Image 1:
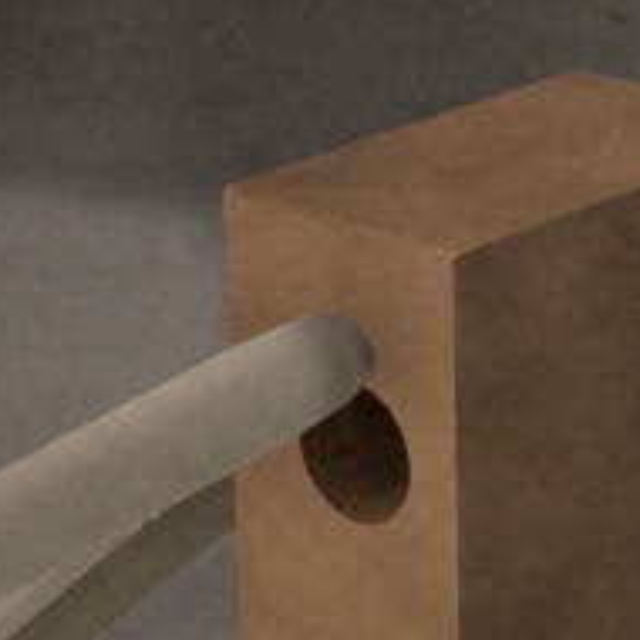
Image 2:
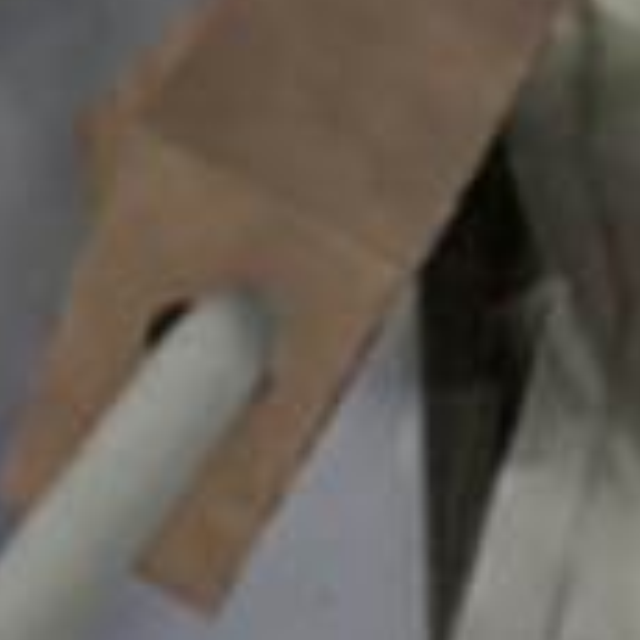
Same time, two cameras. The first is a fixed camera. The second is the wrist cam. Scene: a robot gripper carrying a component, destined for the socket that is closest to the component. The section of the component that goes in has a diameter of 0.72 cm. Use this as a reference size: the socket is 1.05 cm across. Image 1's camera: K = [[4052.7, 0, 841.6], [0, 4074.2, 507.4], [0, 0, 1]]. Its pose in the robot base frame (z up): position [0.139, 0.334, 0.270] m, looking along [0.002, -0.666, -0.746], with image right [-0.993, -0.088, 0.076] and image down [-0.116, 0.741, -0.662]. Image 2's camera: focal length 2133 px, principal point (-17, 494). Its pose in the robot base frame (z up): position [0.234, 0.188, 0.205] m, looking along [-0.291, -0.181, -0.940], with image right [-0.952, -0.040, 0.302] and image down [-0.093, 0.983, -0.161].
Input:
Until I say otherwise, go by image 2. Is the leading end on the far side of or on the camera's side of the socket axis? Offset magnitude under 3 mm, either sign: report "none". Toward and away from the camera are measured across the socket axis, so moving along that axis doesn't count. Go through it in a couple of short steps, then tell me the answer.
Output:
Image 2: leading end at (257, 297), socket at (208, 358)
Image 1: leading end at (359, 340), socket at (354, 452)
Let g be the gap along the axis, d the offset away from image 2's camera, and s the offset to the right in image 2
s ≈ 0.6 mm
In image 2 it looks -5.5 mm out along the axis: 0.73 g + 0.68 d = -5.5
In image 1 it looks -6.8 mm across the axis (down is positive): 0.81 d + 0.59 s = -6.8
Solving: g = 0.7 mm, d = -8.8 mm
=> Camera's side
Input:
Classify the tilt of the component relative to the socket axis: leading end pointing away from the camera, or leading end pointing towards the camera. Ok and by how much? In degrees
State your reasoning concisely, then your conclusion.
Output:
If it were straight, the component would be seen about 45° from end-on
It's seen about 54° from end-on
Its back end leans 54 - 45 = 9° away from the camera, so its leading end points towards the camera
=> Towards, 9°
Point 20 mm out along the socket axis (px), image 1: (141, 540)
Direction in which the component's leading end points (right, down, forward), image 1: [0.64, -0.41, 0.65]
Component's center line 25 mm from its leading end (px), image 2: (73, 549)
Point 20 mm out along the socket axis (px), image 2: (89, 536)
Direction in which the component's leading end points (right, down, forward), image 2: [0.54, -0.70, 0.46]
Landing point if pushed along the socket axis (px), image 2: (261, 291)
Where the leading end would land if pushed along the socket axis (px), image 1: (366, 337)
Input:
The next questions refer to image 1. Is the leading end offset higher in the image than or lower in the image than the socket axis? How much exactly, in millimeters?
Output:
Higher, 6.9 mm
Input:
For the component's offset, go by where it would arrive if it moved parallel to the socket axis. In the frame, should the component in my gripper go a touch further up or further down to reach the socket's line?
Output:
down
